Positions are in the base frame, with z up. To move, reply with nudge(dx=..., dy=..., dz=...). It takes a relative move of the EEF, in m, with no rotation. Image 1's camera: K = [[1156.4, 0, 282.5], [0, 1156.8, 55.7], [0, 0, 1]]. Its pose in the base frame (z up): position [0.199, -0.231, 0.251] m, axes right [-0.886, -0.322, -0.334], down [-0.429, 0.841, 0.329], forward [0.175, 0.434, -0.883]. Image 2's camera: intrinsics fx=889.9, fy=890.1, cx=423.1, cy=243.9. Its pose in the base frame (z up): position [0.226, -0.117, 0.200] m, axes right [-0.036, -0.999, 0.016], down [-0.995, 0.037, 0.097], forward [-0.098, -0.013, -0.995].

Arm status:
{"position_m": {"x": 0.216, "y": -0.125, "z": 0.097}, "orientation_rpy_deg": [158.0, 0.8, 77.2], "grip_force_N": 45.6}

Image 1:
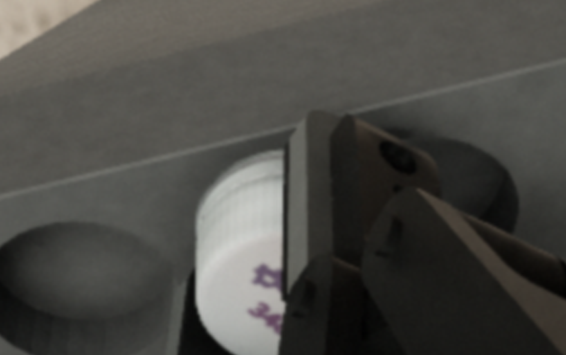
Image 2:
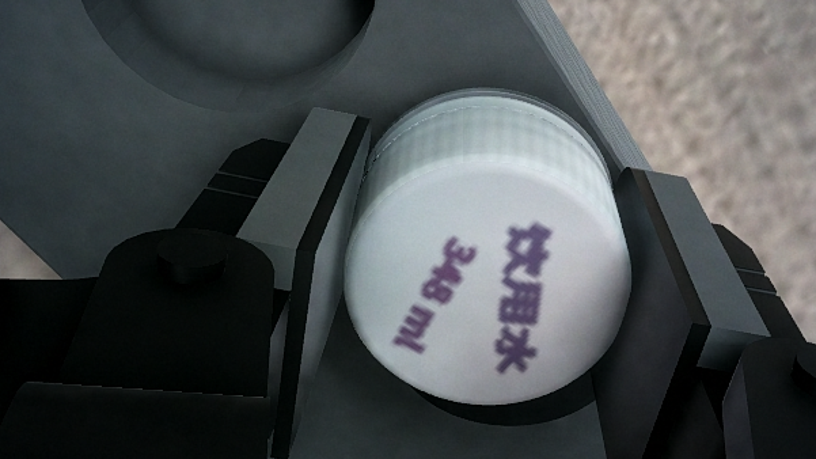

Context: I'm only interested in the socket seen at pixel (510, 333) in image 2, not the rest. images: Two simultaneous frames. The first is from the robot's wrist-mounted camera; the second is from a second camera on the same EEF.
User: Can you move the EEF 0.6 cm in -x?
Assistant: nudge(dx=-0.006, dy=0.000, dz=0.000)
